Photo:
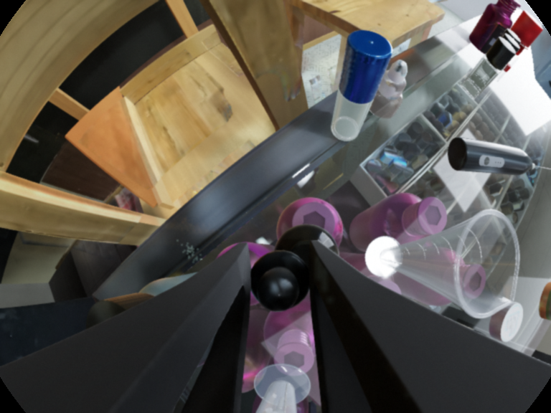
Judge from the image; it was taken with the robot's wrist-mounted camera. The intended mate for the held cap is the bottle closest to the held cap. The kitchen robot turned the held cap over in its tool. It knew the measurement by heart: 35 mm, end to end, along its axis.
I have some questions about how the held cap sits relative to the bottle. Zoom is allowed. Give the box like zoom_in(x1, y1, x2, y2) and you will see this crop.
zoom_in(210, 190, 380, 360)
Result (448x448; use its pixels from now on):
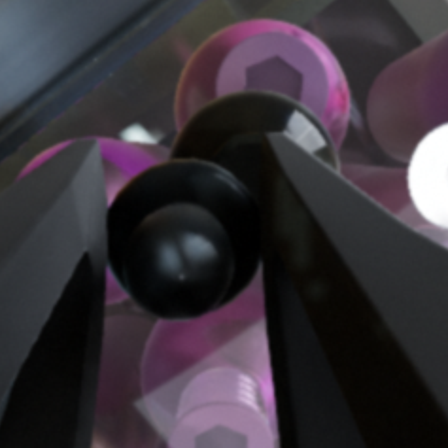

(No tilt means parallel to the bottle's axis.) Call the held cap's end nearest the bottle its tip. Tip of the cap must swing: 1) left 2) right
2

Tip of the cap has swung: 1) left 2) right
1

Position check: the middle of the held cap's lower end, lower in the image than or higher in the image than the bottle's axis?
Lower

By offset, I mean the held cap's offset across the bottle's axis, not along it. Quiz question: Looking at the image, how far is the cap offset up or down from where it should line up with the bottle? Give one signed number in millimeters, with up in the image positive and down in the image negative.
-6.6 mm

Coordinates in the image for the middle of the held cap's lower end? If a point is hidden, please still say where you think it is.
(185, 228)

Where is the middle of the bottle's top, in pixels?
(256, 184)

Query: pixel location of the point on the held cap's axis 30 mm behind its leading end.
(177, 268)

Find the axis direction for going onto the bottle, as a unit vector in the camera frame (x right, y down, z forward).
[0.12, 0.18, 0.98]

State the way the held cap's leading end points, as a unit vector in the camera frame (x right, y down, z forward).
[0.05, 0.17, 0.98]

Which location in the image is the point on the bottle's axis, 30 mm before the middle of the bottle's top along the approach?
(263, 200)

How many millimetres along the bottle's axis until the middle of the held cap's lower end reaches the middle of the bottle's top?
Hard to tell when looking along the axis: probably 0 to 9 mm. A side view would settle it.

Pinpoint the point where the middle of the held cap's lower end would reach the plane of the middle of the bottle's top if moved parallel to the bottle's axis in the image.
(187, 226)
